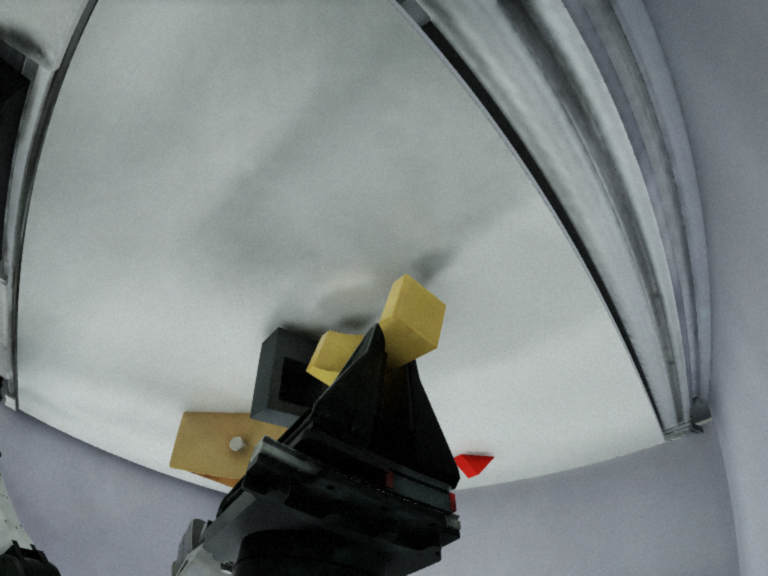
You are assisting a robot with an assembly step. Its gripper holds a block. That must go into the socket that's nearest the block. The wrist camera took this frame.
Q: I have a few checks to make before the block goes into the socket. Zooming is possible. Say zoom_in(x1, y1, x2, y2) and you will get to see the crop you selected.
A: zoom_in(220, 230, 480, 490)
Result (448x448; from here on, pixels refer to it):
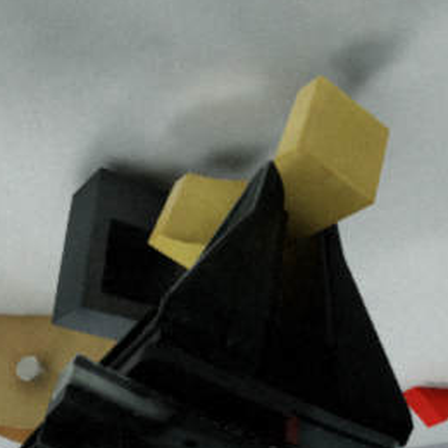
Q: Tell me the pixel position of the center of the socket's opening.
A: (141, 264)
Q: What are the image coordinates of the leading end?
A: (192, 232)
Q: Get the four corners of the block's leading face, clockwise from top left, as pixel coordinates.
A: (175, 181), (234, 221), (211, 284), (146, 243)
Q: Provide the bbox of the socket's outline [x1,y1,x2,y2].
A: [100, 217, 178, 311]
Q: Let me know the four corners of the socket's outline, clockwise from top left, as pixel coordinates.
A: (110, 217), (178, 239), (172, 311), (100, 292)
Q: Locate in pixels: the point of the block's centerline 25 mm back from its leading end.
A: (234, 206)
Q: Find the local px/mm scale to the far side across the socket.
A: 2.5
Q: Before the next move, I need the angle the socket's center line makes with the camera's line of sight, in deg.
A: 32 deg
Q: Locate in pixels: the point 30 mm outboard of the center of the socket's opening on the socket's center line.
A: (186, 235)
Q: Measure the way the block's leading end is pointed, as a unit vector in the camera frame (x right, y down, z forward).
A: [-0.59, 0.44, 0.67]
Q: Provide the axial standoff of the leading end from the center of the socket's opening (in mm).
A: 17.2 mm
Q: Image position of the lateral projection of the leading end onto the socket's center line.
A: (166, 249)
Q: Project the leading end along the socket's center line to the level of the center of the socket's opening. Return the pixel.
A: (167, 248)
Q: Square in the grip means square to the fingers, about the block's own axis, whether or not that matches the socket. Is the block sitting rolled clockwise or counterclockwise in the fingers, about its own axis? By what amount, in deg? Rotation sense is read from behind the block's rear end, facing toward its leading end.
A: clockwise, 2 deg
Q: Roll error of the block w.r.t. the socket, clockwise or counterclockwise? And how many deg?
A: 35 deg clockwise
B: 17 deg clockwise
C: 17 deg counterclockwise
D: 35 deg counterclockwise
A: B
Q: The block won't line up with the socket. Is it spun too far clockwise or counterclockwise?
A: It's spun 17° too far clockwise.
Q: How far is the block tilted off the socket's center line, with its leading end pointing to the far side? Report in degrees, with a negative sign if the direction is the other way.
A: 2
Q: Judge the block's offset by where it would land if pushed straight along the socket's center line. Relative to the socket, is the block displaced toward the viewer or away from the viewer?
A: Away from the viewer
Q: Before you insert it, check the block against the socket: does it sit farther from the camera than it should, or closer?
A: Farther
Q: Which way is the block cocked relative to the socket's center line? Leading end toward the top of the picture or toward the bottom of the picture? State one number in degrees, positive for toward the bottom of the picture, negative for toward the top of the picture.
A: -1
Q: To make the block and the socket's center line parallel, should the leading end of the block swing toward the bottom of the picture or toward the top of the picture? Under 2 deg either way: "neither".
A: neither
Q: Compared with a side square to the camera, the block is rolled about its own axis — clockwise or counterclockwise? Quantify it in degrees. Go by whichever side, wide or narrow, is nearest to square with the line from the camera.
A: counterclockwise, 31 deg
